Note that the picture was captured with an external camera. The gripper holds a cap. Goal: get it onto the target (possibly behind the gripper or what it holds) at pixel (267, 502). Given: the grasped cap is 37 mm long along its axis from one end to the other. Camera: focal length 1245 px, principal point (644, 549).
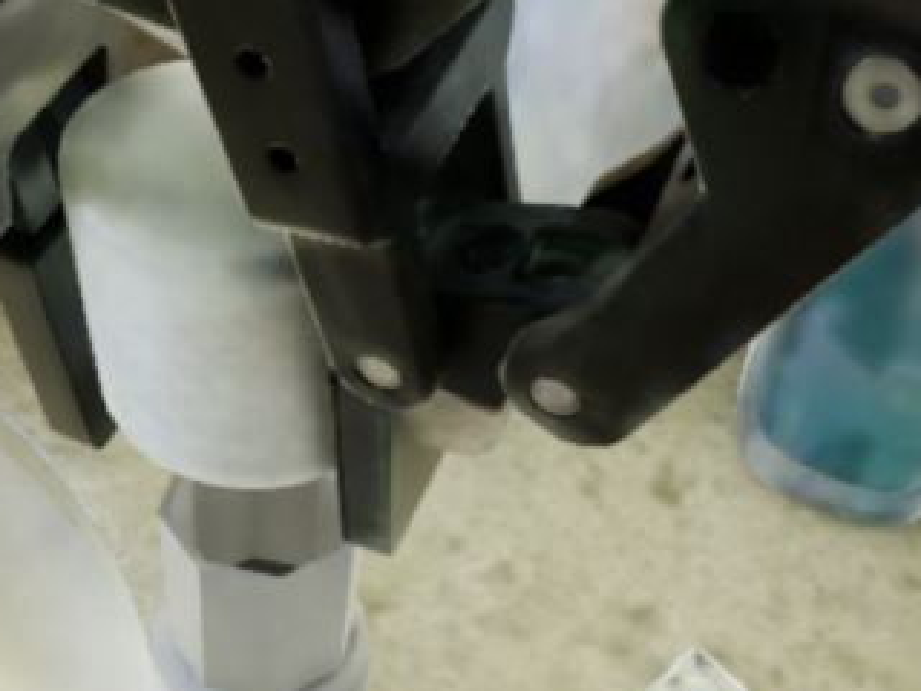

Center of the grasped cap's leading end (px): (250, 386)
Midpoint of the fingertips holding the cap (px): (259, 442)
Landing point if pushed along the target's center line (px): (250, 522)
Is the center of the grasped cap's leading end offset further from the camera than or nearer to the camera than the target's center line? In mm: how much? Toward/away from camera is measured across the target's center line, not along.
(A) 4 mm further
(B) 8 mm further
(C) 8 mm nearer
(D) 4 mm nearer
D
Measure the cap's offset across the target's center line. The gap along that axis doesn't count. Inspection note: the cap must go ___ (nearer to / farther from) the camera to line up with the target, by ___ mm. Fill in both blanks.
Farther from, 4 mm
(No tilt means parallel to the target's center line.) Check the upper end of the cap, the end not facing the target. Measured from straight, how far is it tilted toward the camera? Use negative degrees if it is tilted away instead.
3°
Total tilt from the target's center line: 4°
